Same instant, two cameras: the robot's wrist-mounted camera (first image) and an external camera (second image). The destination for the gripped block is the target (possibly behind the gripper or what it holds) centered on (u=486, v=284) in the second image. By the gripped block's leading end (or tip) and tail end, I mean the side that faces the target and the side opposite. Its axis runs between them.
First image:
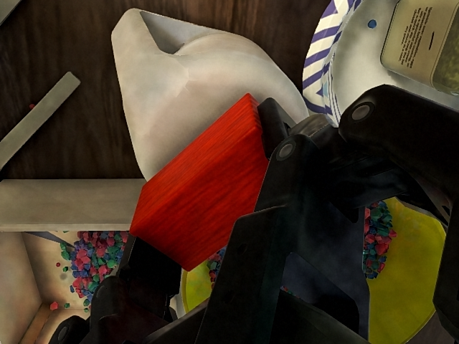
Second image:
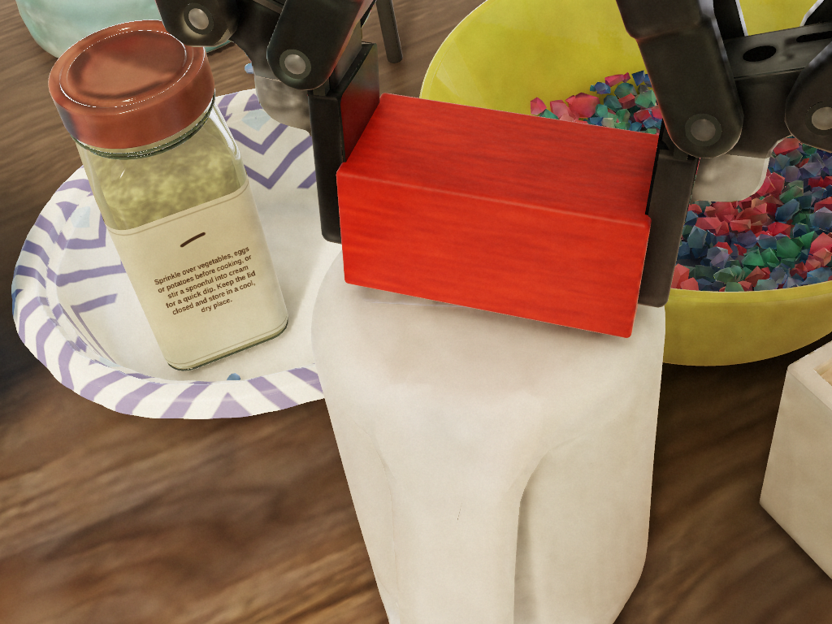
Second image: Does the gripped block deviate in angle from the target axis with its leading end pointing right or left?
Left
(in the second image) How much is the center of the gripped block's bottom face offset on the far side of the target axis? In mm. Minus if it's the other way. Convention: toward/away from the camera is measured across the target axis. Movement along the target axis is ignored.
0
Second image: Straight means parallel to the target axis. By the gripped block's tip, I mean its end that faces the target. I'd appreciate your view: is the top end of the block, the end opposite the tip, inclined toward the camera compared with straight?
No
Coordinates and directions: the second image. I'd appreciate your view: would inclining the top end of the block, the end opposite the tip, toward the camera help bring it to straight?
Yes
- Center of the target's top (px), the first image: (219, 153)
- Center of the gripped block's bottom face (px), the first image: (217, 165)
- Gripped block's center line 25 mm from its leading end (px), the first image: (217, 201)
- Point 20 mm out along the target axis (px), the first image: (219, 174)
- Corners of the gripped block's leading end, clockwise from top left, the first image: (141, 186), (248, 90), (297, 142), (192, 224)
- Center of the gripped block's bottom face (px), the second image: (499, 265)
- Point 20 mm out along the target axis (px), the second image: (479, 216)
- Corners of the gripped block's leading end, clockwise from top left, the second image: (386, 200), (651, 247), (630, 341), (342, 284)
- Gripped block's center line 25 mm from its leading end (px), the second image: (503, 170)
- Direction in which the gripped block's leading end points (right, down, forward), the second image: [0.02, 0.72, 0.69]
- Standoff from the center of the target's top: 5 mm
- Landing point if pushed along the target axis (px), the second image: (500, 281)
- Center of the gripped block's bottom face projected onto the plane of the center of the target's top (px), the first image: (217, 160)
